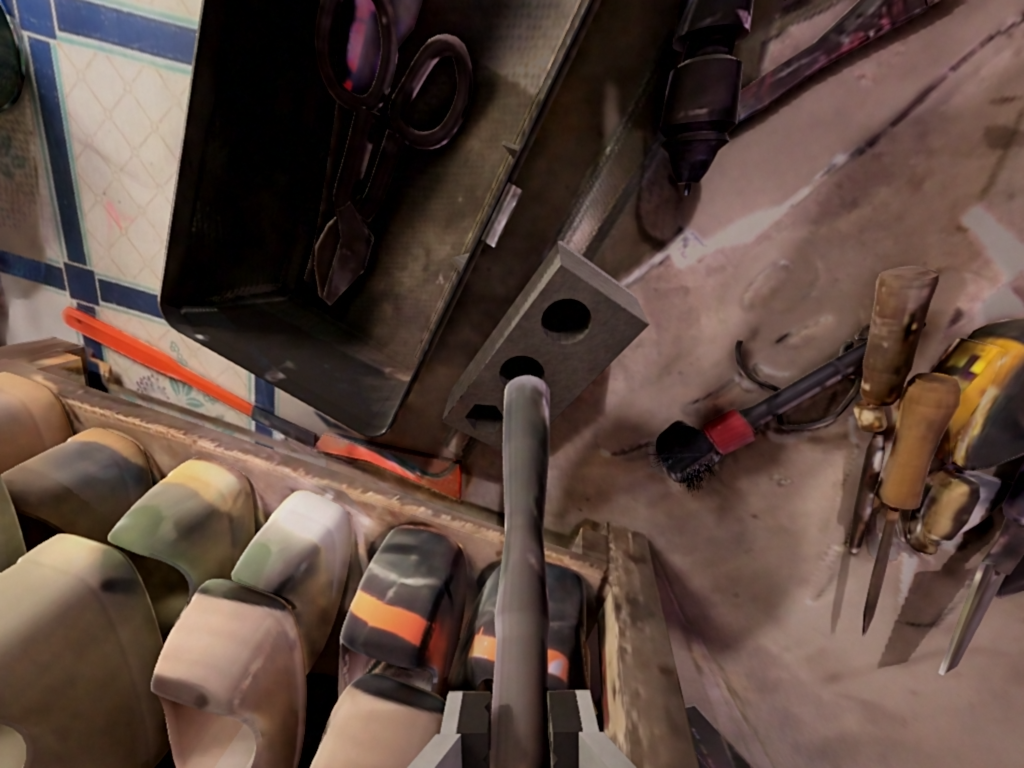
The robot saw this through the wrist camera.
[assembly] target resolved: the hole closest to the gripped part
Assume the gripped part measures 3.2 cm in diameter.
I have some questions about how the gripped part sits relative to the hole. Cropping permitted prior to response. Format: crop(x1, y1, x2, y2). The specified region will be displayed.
crop(390, 290, 610, 510)
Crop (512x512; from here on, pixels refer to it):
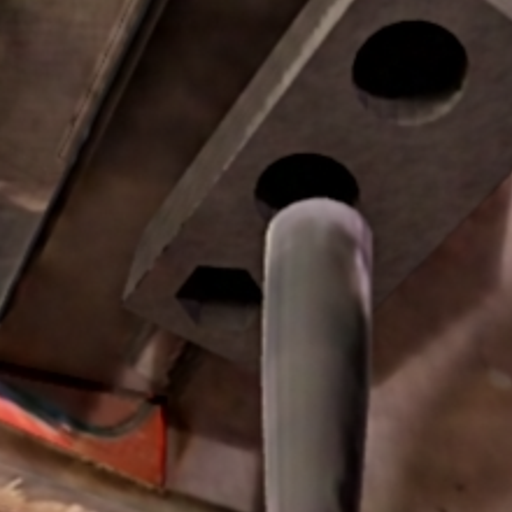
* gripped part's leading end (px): (319, 221)
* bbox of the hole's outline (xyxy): [254, 153, 359, 239]
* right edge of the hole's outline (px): (360, 200)
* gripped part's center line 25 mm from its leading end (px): (318, 277)
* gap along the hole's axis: 13.1 mm
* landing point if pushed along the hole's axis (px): (320, 197)
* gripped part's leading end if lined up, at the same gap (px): (305, 221)
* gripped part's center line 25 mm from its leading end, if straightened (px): (318, 272)
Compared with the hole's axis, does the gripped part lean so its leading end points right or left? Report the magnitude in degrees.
0.4° left
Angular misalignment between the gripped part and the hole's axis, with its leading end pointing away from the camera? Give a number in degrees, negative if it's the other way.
-4.0
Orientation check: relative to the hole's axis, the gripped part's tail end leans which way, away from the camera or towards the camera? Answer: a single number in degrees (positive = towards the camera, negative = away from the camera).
-4.0
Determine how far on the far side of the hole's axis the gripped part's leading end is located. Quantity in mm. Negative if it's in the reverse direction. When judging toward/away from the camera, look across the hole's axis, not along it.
-0.2
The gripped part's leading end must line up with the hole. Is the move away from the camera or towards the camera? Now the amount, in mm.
0.2 mm away
